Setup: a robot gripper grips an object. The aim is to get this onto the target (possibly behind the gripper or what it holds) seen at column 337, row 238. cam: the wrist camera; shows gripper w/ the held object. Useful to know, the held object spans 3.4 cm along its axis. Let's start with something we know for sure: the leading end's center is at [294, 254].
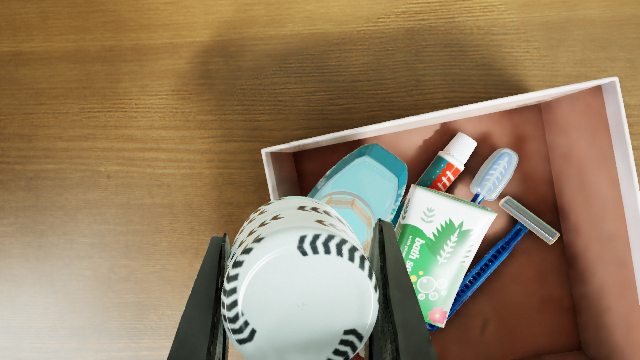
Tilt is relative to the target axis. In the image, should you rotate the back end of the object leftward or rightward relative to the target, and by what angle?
Leftward, 12°
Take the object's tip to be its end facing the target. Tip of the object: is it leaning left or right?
Left.
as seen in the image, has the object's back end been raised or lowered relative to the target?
it's been lowered.
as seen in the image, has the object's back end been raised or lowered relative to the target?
it's been lowered.
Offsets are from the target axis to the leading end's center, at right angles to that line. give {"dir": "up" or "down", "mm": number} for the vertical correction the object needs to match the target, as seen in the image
{"dir": "down", "mm": 3.6}
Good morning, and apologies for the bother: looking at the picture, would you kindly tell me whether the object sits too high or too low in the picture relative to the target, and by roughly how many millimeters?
Too high, by 3.6 mm
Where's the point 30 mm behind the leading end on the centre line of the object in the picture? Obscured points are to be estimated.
[300, 298]
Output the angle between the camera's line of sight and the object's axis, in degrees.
17 degrees
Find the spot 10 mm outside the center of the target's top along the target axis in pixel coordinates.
[335, 244]
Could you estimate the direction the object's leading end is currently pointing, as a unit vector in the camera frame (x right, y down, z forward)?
[-0.10, -0.12, 0.99]
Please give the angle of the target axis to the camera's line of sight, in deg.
12 degrees
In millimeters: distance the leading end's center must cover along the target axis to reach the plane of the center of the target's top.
Unclear from nearly end-on: about 26 to 42 mm. A look from the side would help.
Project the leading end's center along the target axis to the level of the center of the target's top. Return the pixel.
[312, 228]
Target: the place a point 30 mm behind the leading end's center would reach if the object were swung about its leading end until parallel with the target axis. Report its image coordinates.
[270, 290]
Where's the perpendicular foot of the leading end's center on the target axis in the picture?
[327, 268]
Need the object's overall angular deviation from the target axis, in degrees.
12 degrees
